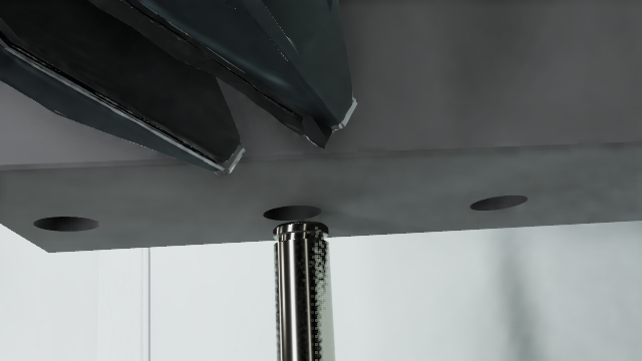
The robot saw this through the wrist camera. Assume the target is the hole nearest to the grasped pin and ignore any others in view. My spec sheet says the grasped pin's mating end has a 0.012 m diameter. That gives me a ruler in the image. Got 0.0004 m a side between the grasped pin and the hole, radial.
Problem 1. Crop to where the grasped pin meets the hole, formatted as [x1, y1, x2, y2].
[180, 140, 390, 350]
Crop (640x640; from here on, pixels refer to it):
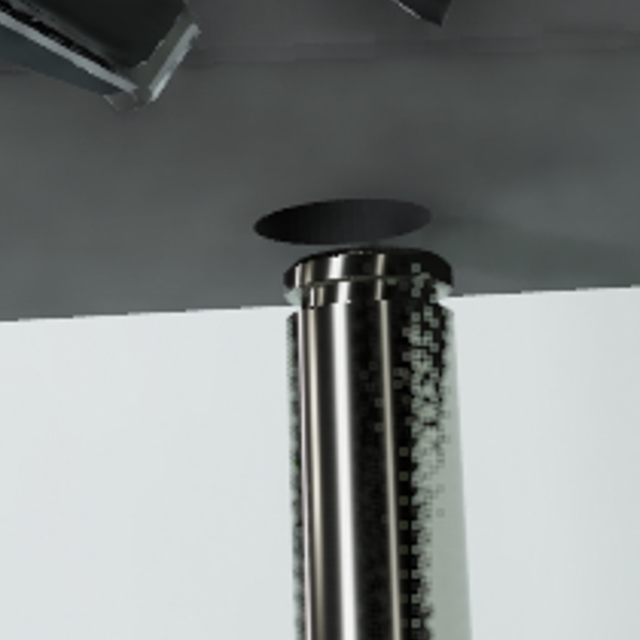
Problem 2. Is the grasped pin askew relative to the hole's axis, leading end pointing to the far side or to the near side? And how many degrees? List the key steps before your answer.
If it were straight, the grasped pin would be seen about 77° from end-on
It's seen about 77° from end-on
Its rear end leans 77 - 77 = 0°
=> 0°
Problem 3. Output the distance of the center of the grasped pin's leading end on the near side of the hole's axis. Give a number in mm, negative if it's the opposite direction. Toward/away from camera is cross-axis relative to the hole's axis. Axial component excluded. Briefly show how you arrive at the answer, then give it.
Leading end at (368, 264), hole at (343, 222)
Gap along the axis ≈ 2.8 mm
Pushed straight in, it lands at (365, 226)
Its miss has a component of 5.6 px to the far side
Scale that way ≈ 3.45 px/mm
Offset = 5.6 / 3.45 = 1.6 mm
=> -1.6
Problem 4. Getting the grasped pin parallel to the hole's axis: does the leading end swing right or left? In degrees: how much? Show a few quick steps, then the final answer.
Leading end at (368, 264)
20 mm back along its center line: (379, 551)
If it were straight, that would be at (388, 551)
The difference has a component of 8.2 px left
At about 14.66 px/mm, that's 8.2 / 14.66 = 0.6 mm
Its rear end leans asin(0.6 / 20) = 2° that way, so its leading end points right
=> 2° left
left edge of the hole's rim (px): (253, 229)
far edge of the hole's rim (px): (345, 244)
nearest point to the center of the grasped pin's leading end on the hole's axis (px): (346, 261)
